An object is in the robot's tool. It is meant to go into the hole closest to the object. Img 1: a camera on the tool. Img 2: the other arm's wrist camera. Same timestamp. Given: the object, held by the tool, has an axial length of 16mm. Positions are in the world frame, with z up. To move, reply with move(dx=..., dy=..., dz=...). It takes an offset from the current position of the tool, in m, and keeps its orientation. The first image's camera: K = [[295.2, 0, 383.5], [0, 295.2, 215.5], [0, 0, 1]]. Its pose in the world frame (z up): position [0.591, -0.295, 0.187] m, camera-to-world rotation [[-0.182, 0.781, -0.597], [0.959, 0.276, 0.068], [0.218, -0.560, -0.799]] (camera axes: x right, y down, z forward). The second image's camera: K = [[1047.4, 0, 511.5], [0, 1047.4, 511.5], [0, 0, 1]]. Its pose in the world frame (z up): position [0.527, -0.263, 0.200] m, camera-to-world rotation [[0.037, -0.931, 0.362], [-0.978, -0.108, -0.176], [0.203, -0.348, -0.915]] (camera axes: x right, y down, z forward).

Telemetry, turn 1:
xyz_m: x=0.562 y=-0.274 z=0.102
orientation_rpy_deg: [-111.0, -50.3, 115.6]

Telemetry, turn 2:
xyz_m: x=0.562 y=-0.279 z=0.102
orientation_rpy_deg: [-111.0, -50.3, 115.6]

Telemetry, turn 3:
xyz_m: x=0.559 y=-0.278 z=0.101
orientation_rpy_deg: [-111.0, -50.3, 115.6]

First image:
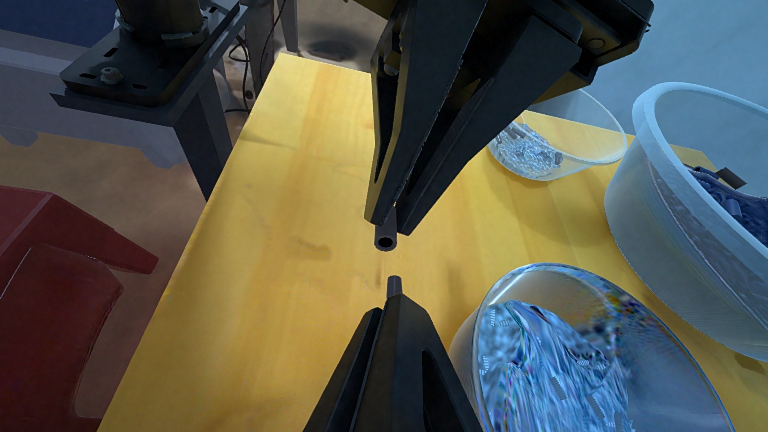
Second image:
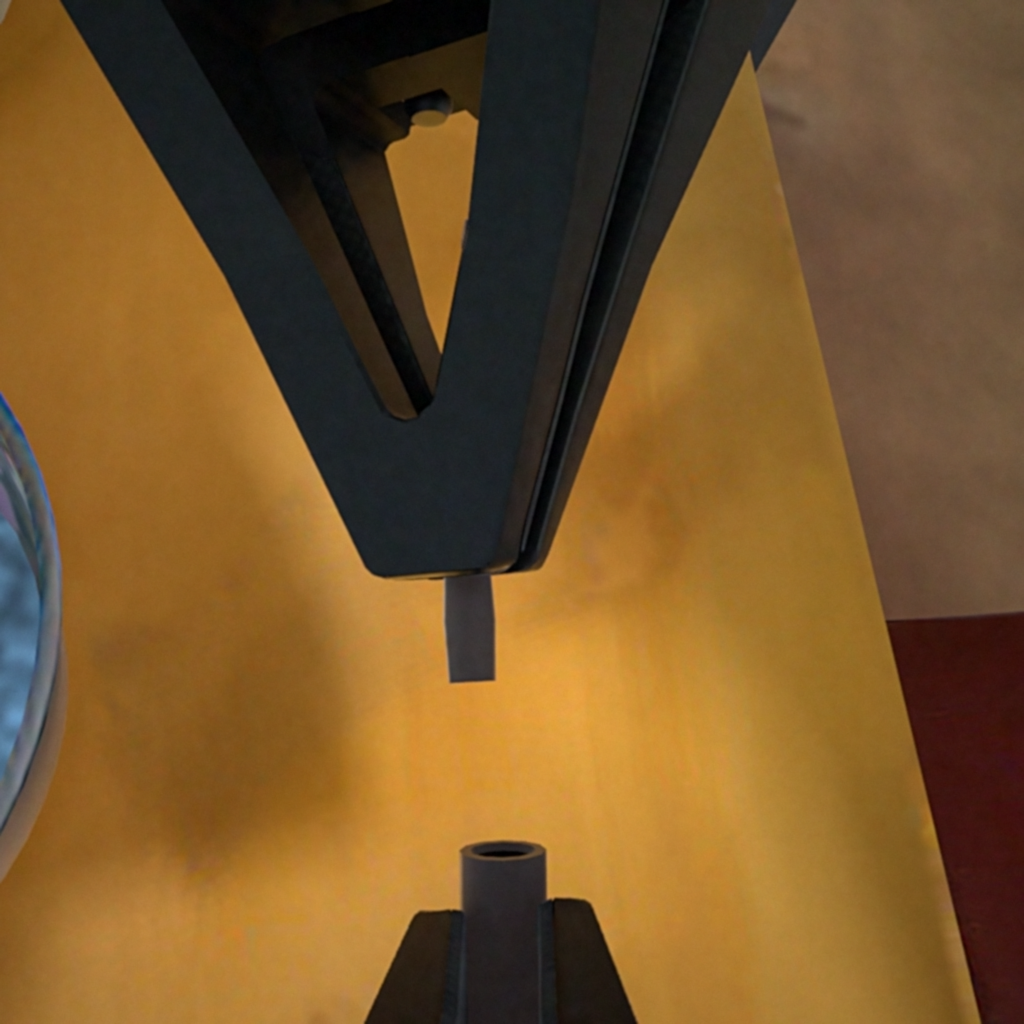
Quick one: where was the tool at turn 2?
x=0.562 y=-0.279 z=0.102

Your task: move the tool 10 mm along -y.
move(dx=0.000, dy=-0.010, dz=0.000)

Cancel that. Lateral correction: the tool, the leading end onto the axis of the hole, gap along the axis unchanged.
move(dx=0.001, dy=-0.003, dz=-0.001)

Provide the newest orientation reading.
[-111.0, -50.3, 115.6]
